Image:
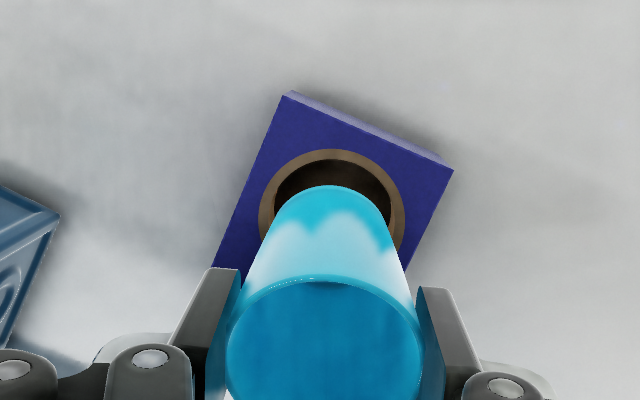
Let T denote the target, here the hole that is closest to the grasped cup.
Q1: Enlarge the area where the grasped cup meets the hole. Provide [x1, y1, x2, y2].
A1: [150, 70, 480, 400]
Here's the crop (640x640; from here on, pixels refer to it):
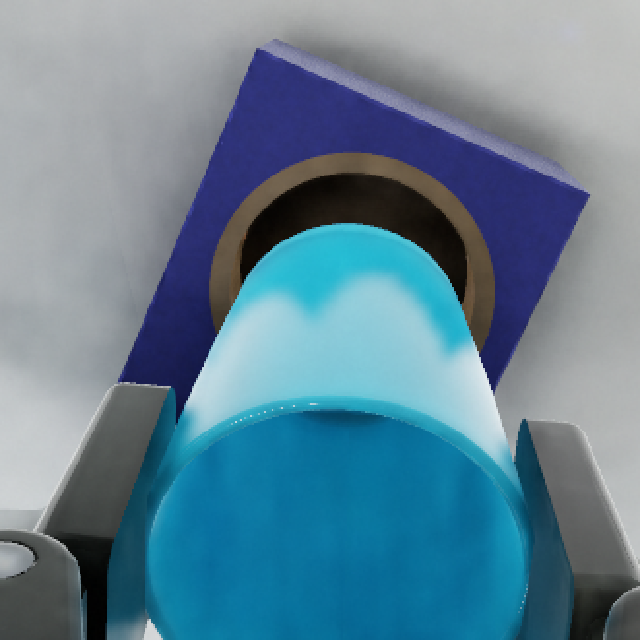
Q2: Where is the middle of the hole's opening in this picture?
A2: [351, 294]
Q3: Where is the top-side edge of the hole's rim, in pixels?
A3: [352, 172]
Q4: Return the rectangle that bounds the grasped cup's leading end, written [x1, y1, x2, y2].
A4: [235, 220, 461, 420]
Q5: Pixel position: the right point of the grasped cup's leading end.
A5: [461, 325]
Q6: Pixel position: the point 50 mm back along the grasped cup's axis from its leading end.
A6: [335, 552]
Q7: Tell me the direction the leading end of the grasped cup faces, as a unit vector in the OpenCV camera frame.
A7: [0.04, -0.41, 0.91]
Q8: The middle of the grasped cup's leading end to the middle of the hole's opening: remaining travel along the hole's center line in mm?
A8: Hard to tell when looking along the axis: roughly 0 to 18 mm. A look from the side would settle it.
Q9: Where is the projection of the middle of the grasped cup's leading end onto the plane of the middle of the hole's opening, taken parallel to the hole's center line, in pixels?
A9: [349, 309]
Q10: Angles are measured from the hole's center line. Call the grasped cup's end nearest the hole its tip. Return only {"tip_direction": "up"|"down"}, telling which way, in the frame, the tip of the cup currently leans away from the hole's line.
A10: {"tip_direction": "up"}
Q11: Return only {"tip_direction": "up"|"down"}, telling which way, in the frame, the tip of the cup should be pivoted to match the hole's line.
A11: {"tip_direction": "down"}
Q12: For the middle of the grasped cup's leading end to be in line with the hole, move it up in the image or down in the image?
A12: up
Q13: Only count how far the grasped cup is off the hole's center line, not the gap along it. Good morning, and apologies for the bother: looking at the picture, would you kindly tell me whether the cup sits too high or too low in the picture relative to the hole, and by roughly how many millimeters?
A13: Too low, by 2.3 mm
